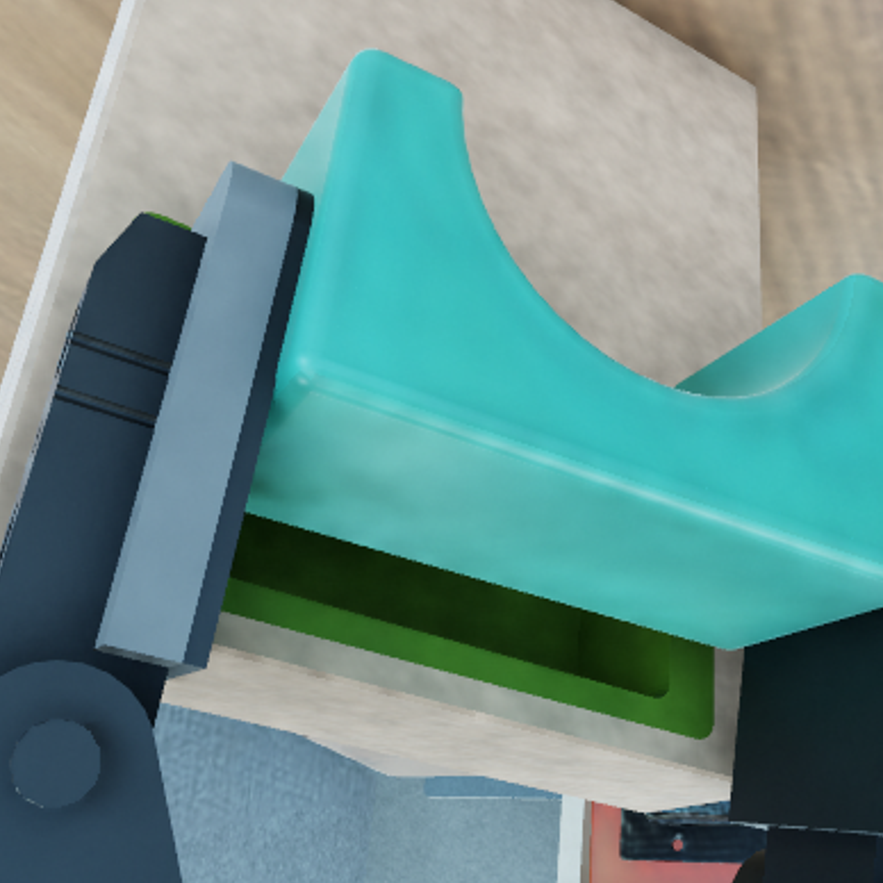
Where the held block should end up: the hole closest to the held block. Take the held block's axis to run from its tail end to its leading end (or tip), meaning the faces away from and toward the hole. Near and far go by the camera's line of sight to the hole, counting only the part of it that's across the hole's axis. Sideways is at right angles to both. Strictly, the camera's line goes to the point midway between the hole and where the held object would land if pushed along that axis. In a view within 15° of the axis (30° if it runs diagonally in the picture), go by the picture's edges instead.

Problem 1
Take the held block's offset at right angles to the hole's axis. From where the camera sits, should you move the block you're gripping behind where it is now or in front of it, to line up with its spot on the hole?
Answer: In front
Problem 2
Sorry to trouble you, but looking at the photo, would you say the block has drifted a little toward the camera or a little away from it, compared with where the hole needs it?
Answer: away
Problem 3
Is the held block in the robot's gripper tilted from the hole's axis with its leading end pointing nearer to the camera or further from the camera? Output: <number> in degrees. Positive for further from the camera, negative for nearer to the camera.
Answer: 5
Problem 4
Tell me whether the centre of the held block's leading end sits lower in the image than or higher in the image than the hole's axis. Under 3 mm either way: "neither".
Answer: neither
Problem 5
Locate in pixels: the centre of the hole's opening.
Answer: (443, 491)
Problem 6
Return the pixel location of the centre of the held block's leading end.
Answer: (501, 450)
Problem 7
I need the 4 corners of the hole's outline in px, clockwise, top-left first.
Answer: (192, 256), (673, 451), (669, 702), (121, 546)
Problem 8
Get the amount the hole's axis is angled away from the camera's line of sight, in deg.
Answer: 37 degrees
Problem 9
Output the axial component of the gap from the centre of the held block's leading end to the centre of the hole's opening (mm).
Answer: 5.8 mm
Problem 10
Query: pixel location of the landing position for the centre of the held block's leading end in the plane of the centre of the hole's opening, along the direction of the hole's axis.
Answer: (471, 469)
